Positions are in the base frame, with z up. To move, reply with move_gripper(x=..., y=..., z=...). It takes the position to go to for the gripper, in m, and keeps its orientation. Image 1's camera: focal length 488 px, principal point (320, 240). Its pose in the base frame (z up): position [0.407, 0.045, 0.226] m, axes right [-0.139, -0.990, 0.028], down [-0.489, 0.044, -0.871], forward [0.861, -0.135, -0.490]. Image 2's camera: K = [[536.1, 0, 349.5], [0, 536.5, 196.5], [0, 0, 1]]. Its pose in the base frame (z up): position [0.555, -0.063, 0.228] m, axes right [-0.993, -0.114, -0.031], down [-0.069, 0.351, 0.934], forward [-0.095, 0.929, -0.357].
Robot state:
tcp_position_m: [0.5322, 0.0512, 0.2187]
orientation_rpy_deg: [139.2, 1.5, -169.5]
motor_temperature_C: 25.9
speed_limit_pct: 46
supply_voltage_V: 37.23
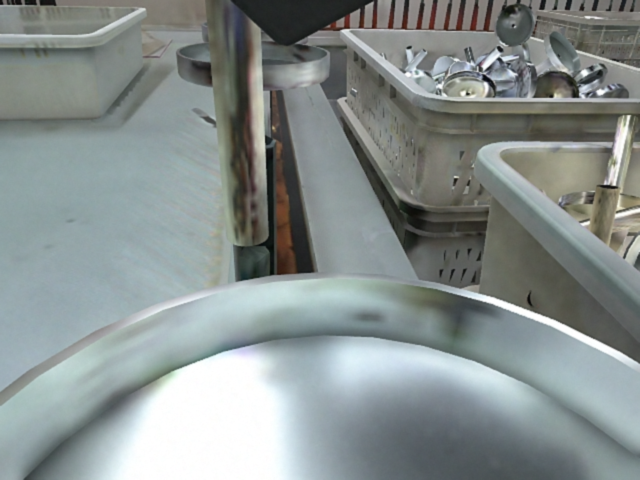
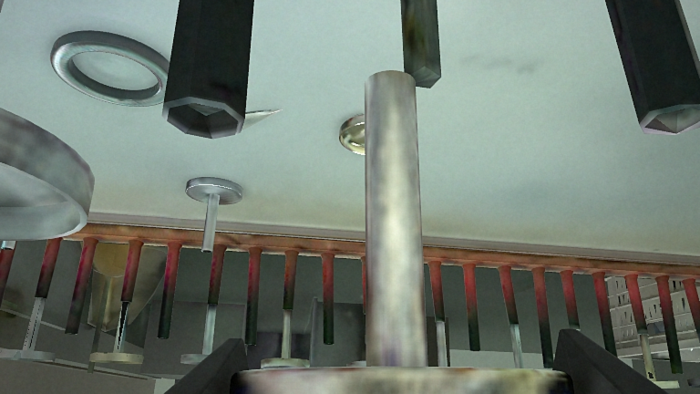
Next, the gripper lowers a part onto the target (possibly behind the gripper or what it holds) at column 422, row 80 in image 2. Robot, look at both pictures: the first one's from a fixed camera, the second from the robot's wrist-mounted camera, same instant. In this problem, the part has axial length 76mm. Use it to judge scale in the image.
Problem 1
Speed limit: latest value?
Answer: 46%
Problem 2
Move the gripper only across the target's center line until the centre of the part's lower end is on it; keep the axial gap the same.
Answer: move_gripper(x=0.5244, y=0.0496, z=0.2187)
